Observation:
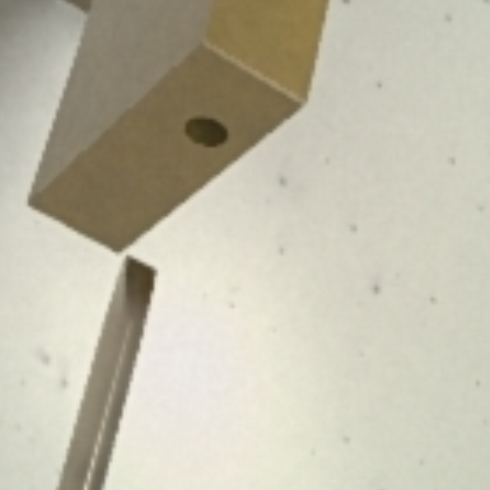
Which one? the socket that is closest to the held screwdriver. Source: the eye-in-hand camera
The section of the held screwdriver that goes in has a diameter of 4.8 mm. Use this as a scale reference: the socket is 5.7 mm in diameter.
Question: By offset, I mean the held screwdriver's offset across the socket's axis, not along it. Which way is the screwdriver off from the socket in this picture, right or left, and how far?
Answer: Left, 3.6 mm
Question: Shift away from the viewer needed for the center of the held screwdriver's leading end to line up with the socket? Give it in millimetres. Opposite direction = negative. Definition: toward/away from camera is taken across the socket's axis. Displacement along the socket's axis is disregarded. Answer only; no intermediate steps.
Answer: -2.1
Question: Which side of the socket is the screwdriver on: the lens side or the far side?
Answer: the far side
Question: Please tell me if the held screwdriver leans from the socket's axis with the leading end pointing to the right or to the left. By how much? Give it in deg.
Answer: Left, 0.1°
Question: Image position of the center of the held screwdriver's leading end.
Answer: [140, 262]
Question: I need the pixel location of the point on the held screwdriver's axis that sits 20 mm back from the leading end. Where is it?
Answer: [102, 406]
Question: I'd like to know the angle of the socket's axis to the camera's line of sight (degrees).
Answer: 51.1°
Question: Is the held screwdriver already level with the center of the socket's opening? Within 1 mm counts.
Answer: No
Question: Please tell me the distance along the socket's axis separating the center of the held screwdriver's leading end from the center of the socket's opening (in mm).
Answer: 20.0 mm
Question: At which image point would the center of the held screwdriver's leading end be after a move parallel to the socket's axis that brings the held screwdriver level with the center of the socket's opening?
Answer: [175, 134]
